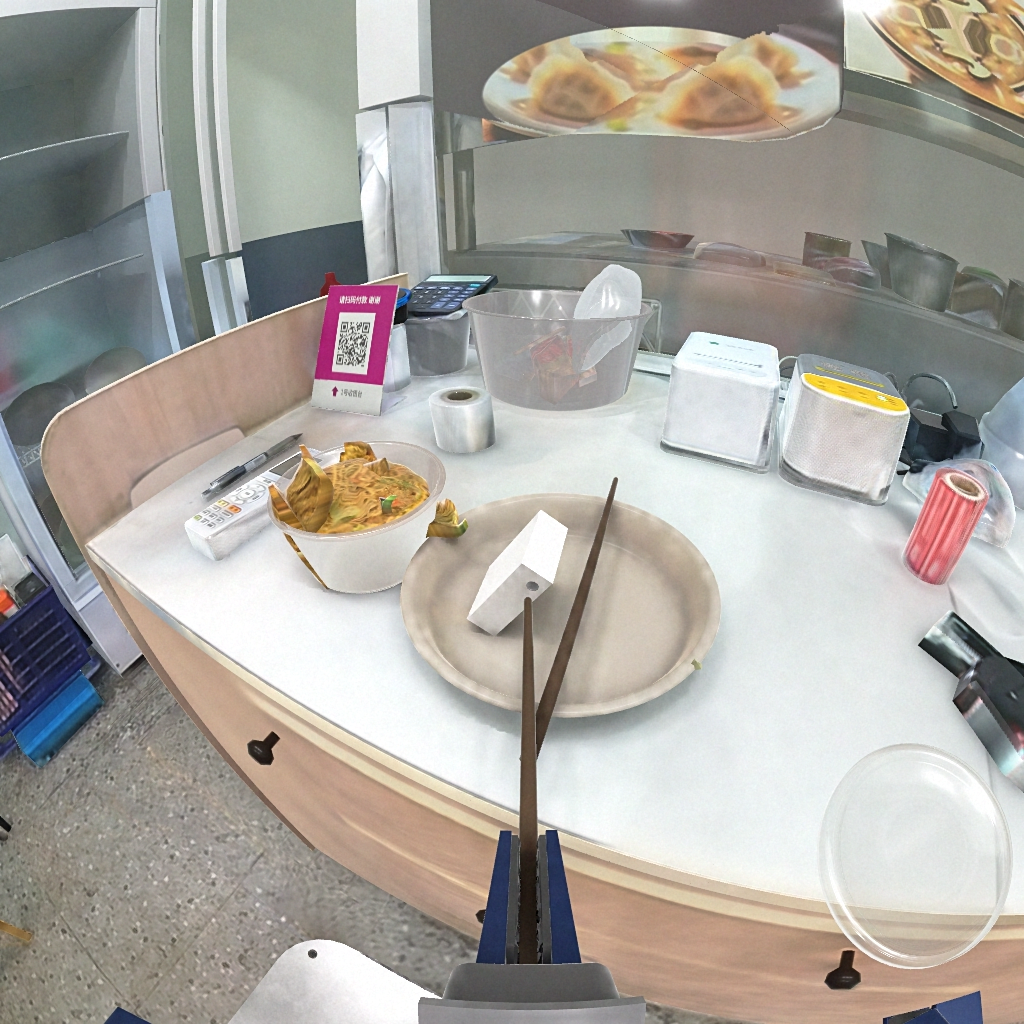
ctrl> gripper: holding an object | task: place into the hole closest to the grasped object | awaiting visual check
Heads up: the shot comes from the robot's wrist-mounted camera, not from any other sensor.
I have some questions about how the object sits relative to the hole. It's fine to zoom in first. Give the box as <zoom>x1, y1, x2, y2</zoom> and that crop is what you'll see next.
<zoom>480, 550, 580, 650</zoom>
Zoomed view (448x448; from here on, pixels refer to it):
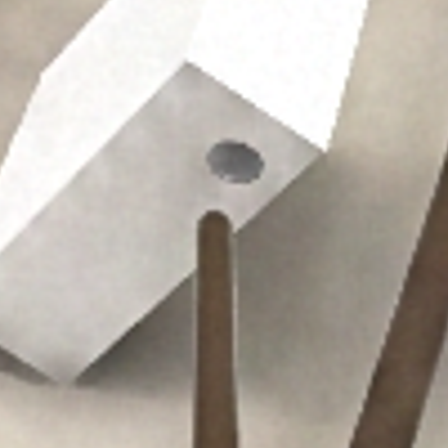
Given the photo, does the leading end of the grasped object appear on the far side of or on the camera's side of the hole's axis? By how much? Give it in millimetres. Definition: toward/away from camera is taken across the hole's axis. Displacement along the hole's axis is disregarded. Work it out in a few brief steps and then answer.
Leading end at (214, 216), hole at (235, 162)
Gap along the axis ≈ 12.6 mm
Pushed straight in, it lands at (238, 144)
Its miss has a component of 18.5 px towards the camera
Scale that way ≈ 6.04 px/mm
Offset = 18.5 / 6.04 = 3.1 mm
Answer: Camera's side, 3.1 mm
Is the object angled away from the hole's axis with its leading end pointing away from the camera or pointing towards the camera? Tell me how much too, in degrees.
Away, 3 degrees
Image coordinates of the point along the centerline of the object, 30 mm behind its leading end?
(215, 413)
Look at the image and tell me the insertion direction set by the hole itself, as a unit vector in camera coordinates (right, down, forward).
[0.24, -0.55, 0.80]
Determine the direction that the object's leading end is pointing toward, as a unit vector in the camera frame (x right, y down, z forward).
[0.02, -0.56, 0.83]
